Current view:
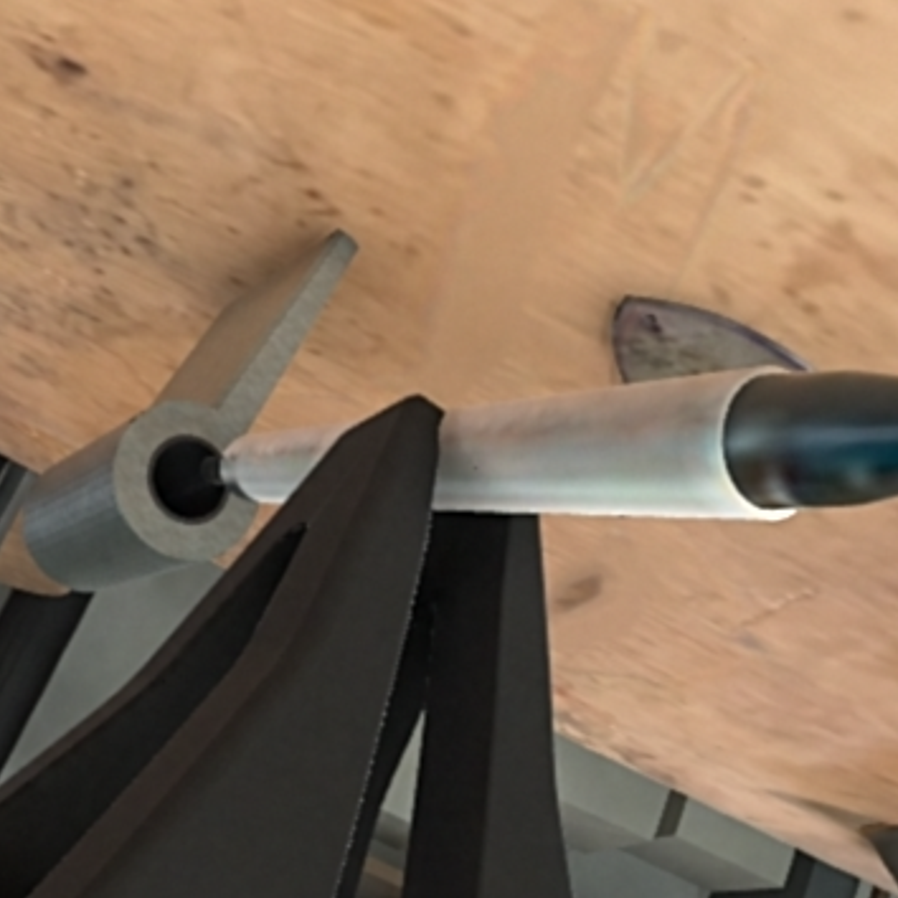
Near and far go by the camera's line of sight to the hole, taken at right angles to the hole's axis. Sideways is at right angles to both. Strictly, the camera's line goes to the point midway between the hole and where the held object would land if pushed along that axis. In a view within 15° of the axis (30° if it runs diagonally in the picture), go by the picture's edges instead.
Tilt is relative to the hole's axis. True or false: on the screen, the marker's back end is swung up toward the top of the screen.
False
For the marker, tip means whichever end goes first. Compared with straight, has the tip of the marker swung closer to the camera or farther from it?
farther
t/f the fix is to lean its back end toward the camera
false
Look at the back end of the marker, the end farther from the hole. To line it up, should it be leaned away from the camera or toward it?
Away
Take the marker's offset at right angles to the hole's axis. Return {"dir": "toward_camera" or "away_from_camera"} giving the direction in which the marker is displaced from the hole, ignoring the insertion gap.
{"dir": "away_from_camera"}
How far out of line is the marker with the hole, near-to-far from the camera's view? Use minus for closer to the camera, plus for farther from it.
+3 mm
